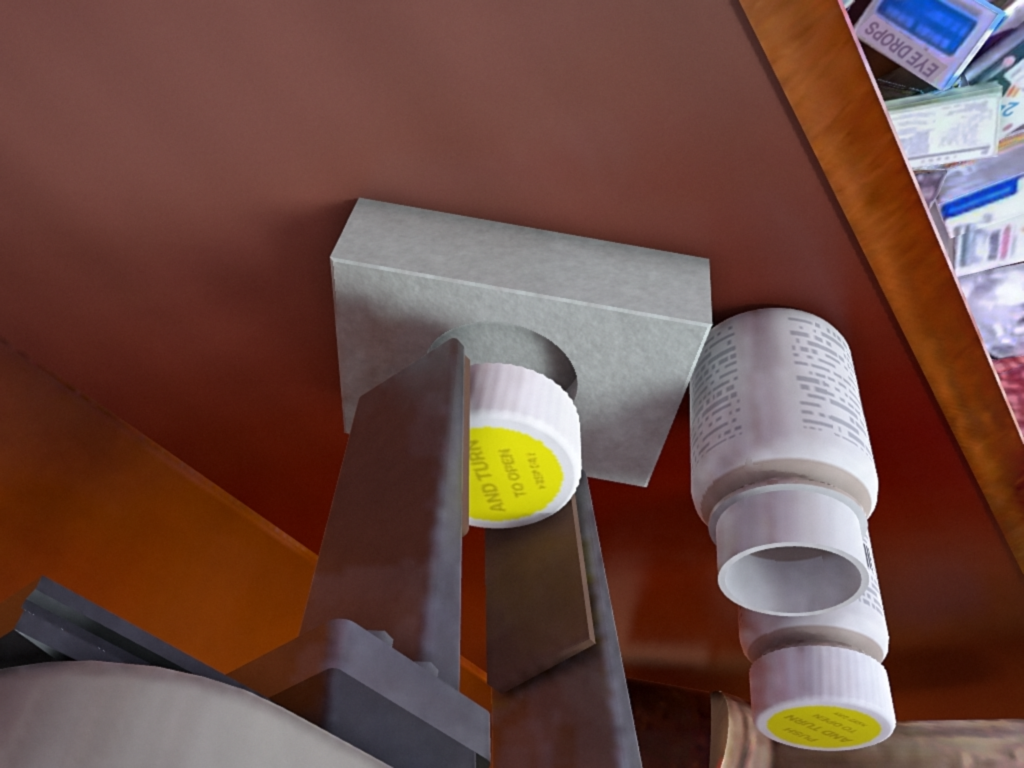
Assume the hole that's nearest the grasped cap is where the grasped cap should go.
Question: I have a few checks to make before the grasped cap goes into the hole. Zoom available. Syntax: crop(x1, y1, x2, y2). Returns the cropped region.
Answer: crop(290, 150, 690, 550)
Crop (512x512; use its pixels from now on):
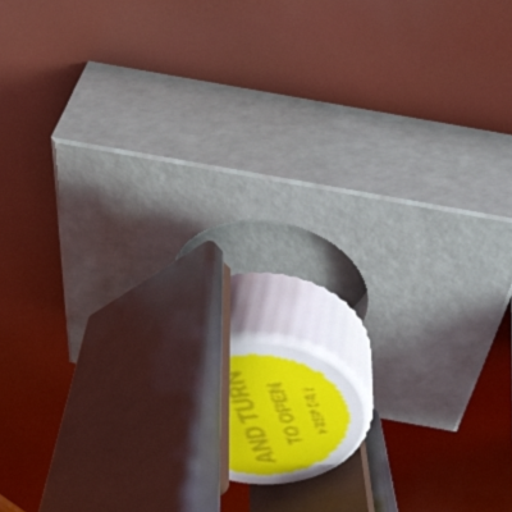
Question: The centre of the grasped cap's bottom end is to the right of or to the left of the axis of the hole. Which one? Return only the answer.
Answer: Right
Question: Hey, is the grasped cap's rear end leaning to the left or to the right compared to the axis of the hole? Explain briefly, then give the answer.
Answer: Leading end at (263, 353)
10 mm back along its center line: (260, 395)
If it were straight, that would be at (254, 398)
The difference has a component of 5.4 px to the right
At about 5.95 px/mm, that's 5.4 / 5.95 = 0.9 mm
Its rear end leans asin(0.9 / 10) = 5° that way, so its leading end points to the left
Answer: Right
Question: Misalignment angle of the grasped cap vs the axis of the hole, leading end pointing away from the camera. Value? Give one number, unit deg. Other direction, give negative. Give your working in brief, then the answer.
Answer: If it were straight, the grasped cap would be seen about 51° from end-on
It's seen about 45° from end-on
Its rear end leans 51 - 45 = 6° nearer to the camera, so its leading end points further from the camera
Answer: 6
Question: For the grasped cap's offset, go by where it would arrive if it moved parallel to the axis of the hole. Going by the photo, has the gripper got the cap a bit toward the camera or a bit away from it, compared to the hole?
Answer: A bit toward the camera, 11.8 mm.
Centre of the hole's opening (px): (268, 294)
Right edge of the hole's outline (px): (366, 314)
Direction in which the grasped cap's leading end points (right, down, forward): [0.04, -0.67, 0.74]
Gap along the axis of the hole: 25.0 mm
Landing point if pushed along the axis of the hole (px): (283, 254)
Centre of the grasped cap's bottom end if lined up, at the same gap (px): (248, 391)
